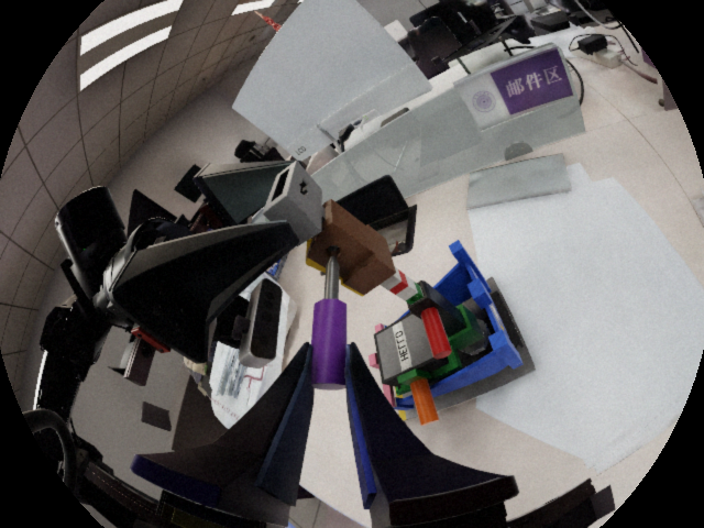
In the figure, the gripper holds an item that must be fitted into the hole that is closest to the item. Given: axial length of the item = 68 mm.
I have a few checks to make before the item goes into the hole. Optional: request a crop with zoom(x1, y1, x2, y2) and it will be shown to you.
zoom(280, 200, 400, 320)
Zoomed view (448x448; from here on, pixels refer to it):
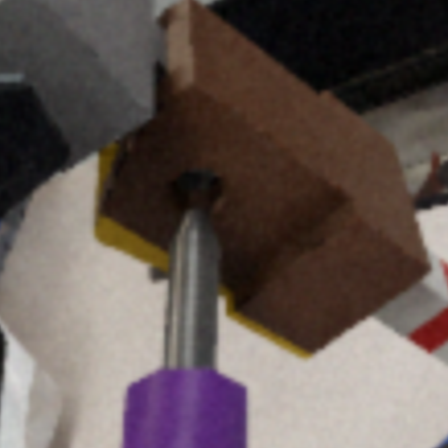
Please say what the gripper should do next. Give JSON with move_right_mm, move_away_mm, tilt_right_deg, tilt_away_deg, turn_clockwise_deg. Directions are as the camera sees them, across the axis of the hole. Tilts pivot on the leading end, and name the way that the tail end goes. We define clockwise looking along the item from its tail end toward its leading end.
{"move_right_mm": 0.3, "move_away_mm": -3.5, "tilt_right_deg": 5, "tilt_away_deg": -7, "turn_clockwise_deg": 0}
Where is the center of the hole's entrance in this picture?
(197, 192)
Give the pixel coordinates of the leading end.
(196, 215)
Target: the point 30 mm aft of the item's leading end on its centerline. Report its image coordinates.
(188, 397)
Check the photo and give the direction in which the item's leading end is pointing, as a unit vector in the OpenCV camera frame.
[-0.01, -0.78, 0.63]
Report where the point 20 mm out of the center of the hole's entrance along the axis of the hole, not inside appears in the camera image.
(203, 295)
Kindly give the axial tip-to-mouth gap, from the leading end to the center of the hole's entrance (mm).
1.1 mm
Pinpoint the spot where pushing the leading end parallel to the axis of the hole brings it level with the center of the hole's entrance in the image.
(196, 210)
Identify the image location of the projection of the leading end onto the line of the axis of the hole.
(197, 197)
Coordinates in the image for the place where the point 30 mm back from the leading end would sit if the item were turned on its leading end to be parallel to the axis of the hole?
(207, 381)
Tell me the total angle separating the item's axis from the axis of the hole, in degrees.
8 degrees
